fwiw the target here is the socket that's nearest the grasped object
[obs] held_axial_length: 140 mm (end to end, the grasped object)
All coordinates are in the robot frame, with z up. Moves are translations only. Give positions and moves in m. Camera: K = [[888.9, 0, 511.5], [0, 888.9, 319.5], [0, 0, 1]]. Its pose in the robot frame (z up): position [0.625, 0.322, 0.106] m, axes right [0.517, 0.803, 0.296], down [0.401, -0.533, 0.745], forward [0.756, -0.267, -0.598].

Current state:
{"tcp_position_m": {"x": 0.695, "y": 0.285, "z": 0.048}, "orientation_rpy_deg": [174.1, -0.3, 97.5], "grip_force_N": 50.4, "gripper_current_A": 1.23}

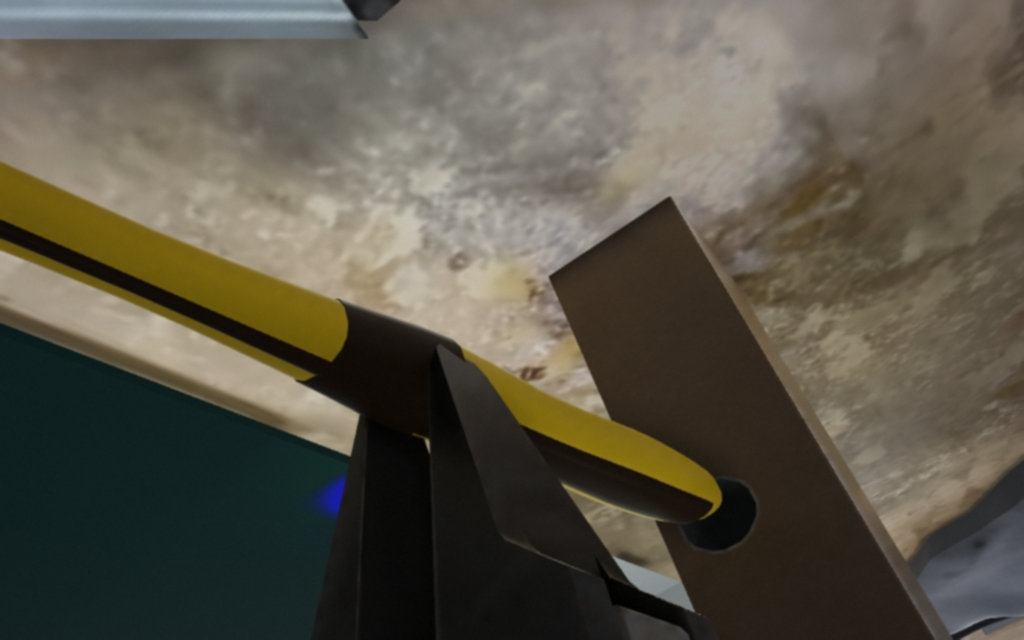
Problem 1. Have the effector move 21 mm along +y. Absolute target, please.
{"x": 0.695, "y": 0.306, "z": 0.048}

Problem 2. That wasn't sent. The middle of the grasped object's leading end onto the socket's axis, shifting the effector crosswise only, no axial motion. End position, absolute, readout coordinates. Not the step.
{"x": 0.695, "y": 0.285, "z": 0.048}

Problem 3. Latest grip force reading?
50.4 N
